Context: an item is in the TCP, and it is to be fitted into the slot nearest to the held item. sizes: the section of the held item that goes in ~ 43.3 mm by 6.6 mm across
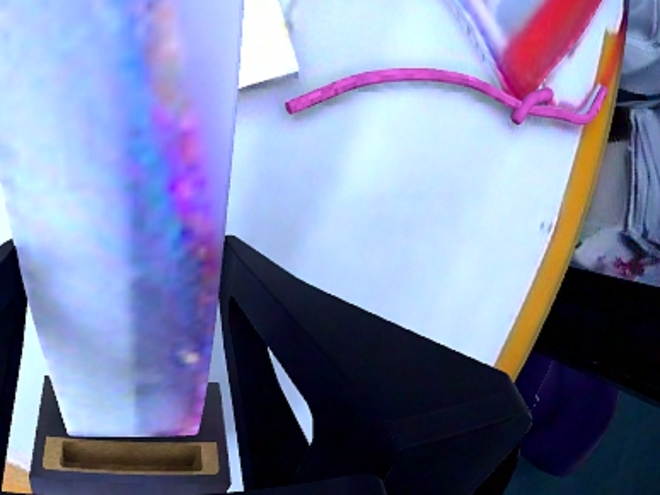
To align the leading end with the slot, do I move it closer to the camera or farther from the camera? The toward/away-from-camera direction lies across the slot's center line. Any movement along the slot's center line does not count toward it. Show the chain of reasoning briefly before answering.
Leading end at [132, 429], slot at [131, 457]
Gap along the axis ≈ 8.3 mm
Pushed straight in, it lands at [130, 440]
Its miss has a component of 16.8 px farther from the camera
Scale that way ≈ 2.52 px/mm
Offset = 16.8 / 2.52 = 6.7 mm
So: closer
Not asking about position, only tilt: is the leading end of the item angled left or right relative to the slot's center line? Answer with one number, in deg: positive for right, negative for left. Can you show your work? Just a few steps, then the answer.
Leading end at [132, 429]
50 mm back along its center line: [133, 335]
If it were straight, that would be at [148, 336]
The difference has a component of 14.9 px left
At about 3.9 px/mm, that's 14.9 / 3.9 = 3.8 mm
Its tail end leans asin(3.8 / 50) = 4° that way, so its leading end points right
So: 4
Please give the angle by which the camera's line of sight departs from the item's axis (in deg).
29°
